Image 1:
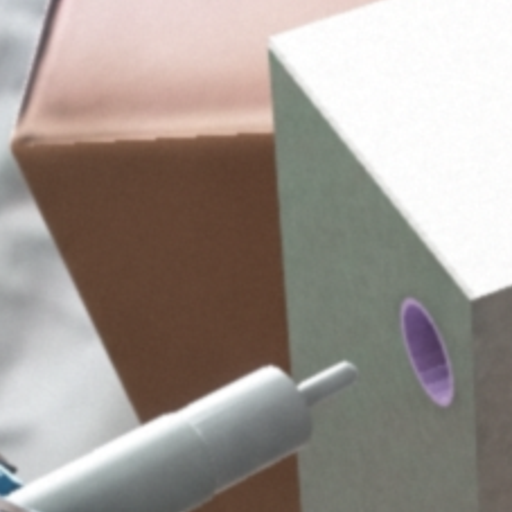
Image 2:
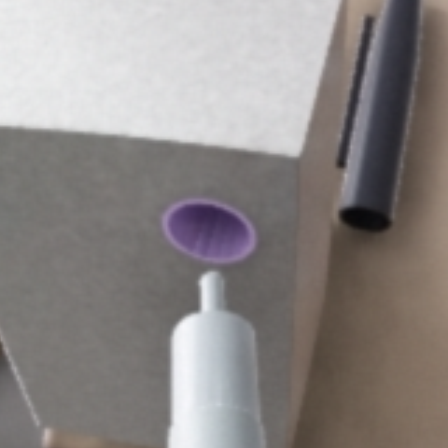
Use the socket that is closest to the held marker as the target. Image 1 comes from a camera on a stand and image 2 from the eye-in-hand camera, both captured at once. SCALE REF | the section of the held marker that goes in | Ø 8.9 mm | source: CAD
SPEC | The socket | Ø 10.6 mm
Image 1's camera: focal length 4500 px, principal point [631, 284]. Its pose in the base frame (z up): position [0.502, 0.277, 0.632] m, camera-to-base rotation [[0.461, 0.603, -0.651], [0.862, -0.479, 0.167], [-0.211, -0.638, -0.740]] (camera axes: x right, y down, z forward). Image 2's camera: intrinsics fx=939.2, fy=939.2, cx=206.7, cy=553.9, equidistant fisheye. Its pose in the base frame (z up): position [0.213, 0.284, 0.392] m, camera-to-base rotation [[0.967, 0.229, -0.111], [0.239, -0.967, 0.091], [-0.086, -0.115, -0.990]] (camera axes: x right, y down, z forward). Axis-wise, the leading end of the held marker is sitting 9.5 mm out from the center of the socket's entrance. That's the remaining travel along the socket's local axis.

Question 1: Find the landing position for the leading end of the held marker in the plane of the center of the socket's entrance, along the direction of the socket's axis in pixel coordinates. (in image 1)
[437, 340]

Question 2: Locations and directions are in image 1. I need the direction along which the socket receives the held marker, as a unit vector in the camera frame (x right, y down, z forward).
[0.88, -0.32, 0.36]

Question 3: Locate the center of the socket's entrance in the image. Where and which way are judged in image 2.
[209, 231]

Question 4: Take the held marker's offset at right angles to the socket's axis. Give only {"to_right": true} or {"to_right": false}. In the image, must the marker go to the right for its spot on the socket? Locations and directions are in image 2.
{"to_right": false}

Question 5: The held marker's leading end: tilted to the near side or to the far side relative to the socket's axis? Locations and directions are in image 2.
Far side

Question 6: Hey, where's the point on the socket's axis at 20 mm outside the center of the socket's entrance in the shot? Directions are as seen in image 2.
[168, 362]

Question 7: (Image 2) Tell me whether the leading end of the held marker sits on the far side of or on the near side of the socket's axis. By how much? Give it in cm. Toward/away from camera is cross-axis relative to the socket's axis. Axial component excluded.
Near side, 0.44 cm

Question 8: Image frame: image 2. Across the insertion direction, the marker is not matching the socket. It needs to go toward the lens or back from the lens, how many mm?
Back from the lens, 4.4 mm.

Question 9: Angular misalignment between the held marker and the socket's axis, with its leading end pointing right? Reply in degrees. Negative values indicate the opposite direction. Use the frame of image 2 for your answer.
-13

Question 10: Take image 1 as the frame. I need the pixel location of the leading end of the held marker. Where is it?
[354, 370]

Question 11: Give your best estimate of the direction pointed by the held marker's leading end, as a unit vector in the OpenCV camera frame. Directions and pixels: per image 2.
[-0.02, -0.90, 0.44]

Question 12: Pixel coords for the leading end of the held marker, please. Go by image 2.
[212, 274]

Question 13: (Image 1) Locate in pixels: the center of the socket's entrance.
[426, 352]

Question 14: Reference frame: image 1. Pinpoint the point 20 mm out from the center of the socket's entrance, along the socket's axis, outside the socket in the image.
[252, 415]

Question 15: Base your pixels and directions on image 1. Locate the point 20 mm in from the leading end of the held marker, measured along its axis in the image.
[203, 449]

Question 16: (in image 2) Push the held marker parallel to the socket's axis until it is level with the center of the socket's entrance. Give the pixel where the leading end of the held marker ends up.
[230, 214]

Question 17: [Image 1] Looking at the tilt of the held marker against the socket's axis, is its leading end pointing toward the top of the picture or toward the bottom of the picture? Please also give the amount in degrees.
Up, 7 degrees

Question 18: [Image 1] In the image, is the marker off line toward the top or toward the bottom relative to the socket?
Toward the top

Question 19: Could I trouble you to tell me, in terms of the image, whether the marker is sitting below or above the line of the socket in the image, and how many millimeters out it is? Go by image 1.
Above, 0.8 mm
